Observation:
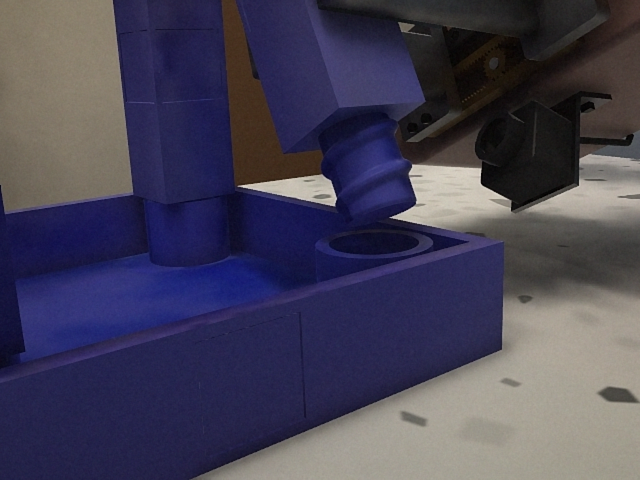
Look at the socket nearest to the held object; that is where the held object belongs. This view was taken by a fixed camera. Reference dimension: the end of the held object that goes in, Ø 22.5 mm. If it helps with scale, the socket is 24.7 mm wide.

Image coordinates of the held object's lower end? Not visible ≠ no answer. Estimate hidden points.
x=381, y=214
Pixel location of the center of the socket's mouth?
x=373, y=242
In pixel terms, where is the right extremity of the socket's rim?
x=419, y=241
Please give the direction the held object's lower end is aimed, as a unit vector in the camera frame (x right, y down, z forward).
[0.30, 0.94, -0.15]
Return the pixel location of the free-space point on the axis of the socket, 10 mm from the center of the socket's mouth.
x=372, y=207
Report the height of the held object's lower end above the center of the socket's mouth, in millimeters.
8.5 mm
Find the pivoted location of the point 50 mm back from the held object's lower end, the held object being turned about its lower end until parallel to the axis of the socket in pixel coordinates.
x=377, y=22
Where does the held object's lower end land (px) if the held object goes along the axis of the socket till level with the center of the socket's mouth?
x=382, y=244
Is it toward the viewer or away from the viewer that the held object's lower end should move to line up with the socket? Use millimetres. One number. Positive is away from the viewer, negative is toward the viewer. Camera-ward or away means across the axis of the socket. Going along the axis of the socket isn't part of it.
2.2
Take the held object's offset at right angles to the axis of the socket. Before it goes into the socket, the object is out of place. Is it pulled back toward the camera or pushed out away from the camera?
Pulled back
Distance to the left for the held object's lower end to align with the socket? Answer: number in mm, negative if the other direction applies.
2.3
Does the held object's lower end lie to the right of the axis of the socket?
Yes
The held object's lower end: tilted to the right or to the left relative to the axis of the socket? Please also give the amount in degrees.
Right, 16.5°
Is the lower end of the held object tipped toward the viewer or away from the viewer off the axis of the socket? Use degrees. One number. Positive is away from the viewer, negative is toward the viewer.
-21.8
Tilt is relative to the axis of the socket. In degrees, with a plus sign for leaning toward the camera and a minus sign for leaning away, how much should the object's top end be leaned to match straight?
+21.8°
